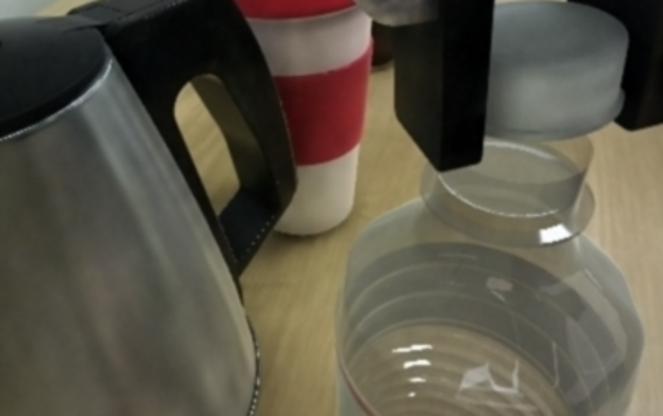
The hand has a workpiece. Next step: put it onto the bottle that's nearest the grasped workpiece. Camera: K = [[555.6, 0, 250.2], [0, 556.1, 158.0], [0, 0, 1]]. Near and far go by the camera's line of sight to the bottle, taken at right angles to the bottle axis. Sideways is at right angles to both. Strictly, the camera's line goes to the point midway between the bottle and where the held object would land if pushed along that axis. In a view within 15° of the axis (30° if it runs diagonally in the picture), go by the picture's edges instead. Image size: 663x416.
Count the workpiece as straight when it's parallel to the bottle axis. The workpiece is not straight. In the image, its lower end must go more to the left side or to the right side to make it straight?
left

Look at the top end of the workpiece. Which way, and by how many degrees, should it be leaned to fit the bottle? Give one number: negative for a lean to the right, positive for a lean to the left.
-4°

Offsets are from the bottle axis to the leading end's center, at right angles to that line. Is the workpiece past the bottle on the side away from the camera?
Yes

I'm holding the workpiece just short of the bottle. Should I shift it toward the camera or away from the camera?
I should shift it toward the camera.
